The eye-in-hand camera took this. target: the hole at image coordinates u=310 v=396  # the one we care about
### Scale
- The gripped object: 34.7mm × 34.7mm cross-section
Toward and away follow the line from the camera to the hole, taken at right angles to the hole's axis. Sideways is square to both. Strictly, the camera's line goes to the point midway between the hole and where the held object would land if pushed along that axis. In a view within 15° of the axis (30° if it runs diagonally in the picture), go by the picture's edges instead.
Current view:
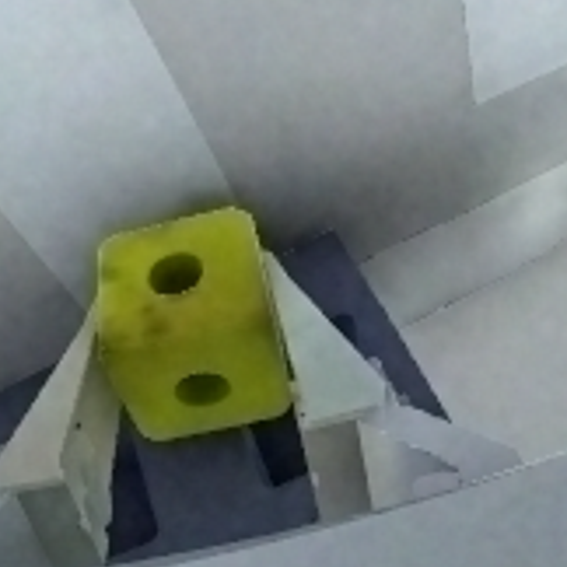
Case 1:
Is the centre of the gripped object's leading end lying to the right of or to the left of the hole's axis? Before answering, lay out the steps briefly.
Leading end at (212, 371), hole at (310, 396)
Gap along the axis ≈ 9.1 mm
Pushed straight in, it lands at (224, 390)
Its miss has a component of 72.1 px left
Scale that way ≈ 4.2 px/mm
Offset = 72.1 / 4.2 = 17.2 mm
Answer: left

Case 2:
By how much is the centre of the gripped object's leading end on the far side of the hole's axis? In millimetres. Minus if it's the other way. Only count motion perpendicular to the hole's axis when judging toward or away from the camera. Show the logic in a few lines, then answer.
Leading end at (212, 371), hole at (310, 396)
Gap along the axis ≈ 9.1 mm
Pushed straight in, it lands at (224, 390)
Its miss has a component of 47.0 px to the far side
Scale that way ≈ 3.46 px/mm
Offset = 47.0 / 3.46 = 13.6 mm
Answer: 13.6

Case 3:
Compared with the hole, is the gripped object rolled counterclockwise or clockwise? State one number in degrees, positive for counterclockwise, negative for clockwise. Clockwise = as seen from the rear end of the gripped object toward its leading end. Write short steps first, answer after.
Across its leading end, its midline runs from (143, 386) to (283, 355)
Matched to the hole, that would run from (145, 397) to (279, 345)
So it's rolled about 11° clockwise
Answer: -11

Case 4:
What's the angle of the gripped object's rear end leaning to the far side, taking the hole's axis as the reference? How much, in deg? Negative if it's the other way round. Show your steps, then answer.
If it were straight, the gripped object would be seen about 37° from end-on
It's seen about 37° from end-on
Its rear end leans 37 - 37 = 0°
Answer: 0

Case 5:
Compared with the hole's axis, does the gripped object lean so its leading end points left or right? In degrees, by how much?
7° left

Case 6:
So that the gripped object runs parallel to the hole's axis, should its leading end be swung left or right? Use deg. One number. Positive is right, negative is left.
7

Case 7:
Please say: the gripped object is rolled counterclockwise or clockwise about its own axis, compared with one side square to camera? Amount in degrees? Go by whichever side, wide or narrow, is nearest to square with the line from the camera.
11° clockwise

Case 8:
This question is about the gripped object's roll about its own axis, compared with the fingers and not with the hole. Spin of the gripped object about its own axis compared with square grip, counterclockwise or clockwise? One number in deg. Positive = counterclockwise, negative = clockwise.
-2

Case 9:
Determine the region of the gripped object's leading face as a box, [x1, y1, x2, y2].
[140, 302, 295, 446]

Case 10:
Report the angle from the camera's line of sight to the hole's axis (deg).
32

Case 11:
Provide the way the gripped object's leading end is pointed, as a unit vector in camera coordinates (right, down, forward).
[0.26, 0.66, 0.70]

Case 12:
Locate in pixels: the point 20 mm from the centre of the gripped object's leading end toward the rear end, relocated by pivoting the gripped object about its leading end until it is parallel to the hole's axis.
(182, 323)
